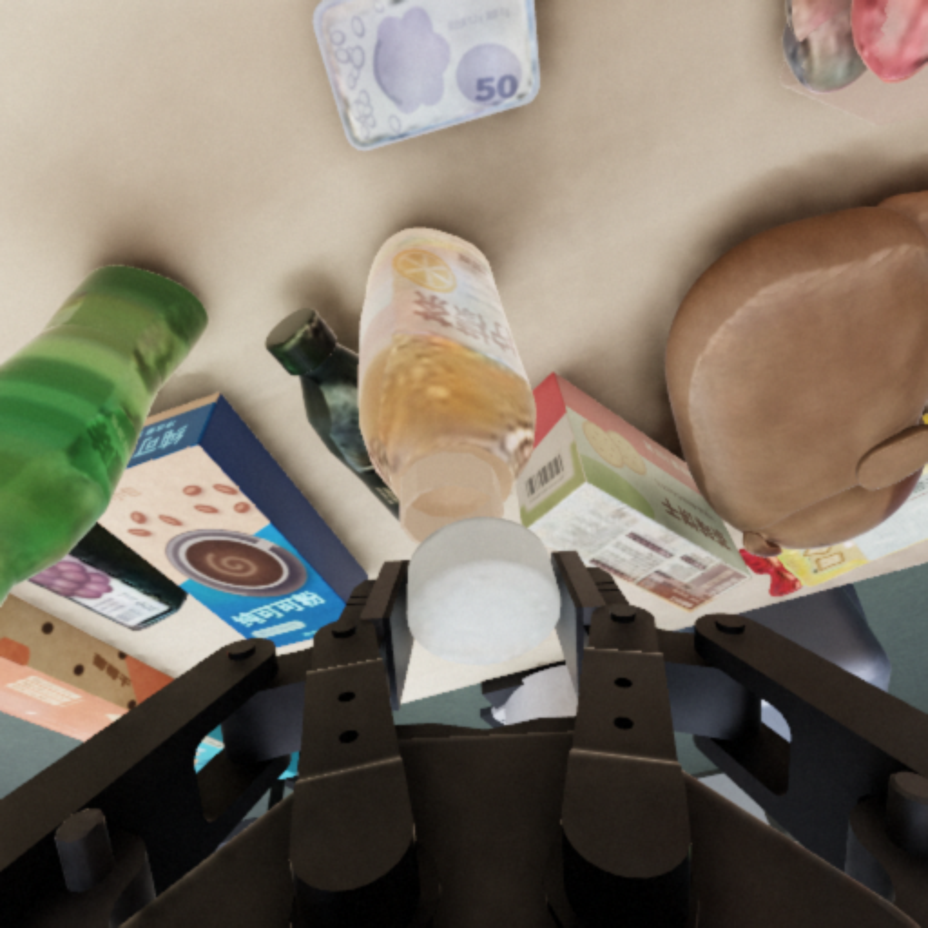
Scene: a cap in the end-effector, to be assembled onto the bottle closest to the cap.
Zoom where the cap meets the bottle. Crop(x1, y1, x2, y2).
crop(340, 350, 640, 650)
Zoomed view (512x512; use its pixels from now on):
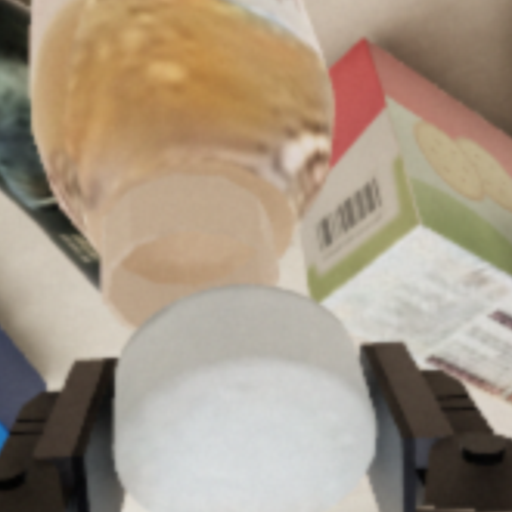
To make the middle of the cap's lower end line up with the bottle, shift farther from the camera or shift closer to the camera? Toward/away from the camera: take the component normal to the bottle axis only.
farther
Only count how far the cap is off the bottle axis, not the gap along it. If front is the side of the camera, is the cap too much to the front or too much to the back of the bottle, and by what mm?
Too much to the front, 8 mm.
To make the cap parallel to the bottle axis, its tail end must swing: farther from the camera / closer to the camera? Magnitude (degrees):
10.0 deg farther
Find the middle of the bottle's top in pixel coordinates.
(190, 288)
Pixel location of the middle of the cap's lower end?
(236, 375)
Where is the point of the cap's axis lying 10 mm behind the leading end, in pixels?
(242, 422)
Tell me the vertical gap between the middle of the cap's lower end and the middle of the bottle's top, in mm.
26
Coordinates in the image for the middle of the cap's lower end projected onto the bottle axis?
(199, 406)
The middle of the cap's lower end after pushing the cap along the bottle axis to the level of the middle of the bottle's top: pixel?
(223, 257)
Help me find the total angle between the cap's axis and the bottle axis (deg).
10.0
